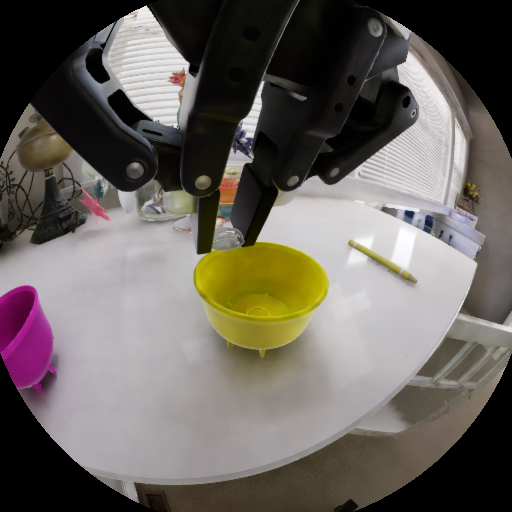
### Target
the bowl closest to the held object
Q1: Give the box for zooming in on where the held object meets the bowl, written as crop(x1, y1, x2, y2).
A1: crop(100, 130, 390, 420)
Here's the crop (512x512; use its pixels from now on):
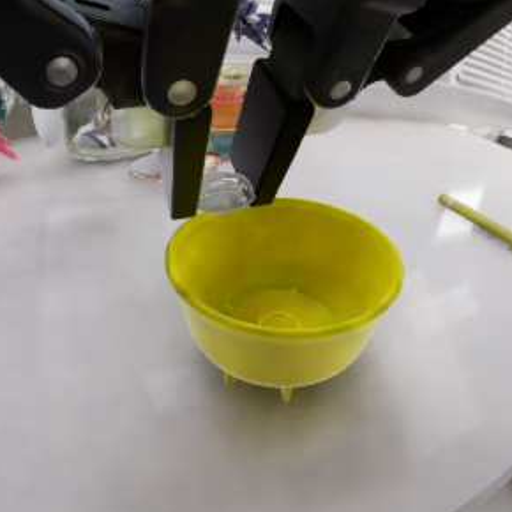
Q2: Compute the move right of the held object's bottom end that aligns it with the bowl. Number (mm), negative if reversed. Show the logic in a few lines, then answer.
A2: Bottom at (221, 202), bowl at (286, 244)
Gap along the axis ≈ 4.1 mm
Pushed straight in, it lands at (221, 215)
Its miss has a component of 65.5 px left
Scale that way ≈ 3.77 px/mm
Offset = 65.5 / 3.77 = 17.4 mm
Answer: 17.4
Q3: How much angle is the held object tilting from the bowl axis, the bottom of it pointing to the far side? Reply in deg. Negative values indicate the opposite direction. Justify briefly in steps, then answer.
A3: Bottom at (221, 202)
10 mm back along its center line: (220, 168)
If it were straight, that would be at (220, 168)
The difference has a component of 0.7 px to the far side
At about 1.28 px/mm, that's 0.7 / 1.28 = 0.5 mm
Its upper end leans asin(0.5 / 10) = 3° that way, so its bottom points to the near side
Answer: -3
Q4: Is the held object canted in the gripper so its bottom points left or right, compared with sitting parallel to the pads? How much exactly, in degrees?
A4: 0°
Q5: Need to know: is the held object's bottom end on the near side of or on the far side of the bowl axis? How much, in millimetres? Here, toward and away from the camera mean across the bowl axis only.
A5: 14.7 mm to the far side
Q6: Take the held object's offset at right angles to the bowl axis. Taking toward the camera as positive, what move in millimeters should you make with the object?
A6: 14.7 mm
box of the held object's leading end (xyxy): [187, 191, 254, 216]
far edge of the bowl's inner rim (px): (279, 198)
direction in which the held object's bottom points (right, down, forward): [-0.03, 0.90, 0.43]
